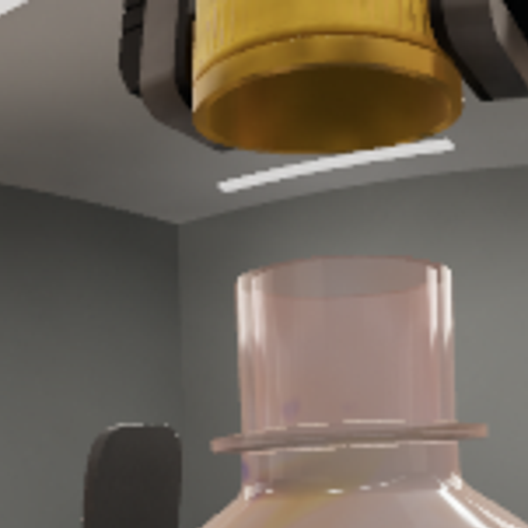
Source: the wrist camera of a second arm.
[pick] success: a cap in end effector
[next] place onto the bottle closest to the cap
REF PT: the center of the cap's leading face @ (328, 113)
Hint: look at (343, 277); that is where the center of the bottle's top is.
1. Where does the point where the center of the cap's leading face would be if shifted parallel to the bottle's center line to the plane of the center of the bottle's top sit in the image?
(330, 271)
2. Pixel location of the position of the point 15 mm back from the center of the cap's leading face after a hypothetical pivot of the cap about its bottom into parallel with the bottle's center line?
(327, 13)
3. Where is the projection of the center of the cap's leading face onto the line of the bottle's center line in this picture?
(340, 125)
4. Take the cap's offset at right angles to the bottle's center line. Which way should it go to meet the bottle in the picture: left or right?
Right
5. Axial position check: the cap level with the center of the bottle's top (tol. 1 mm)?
No
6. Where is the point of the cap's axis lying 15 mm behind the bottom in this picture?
(326, 13)
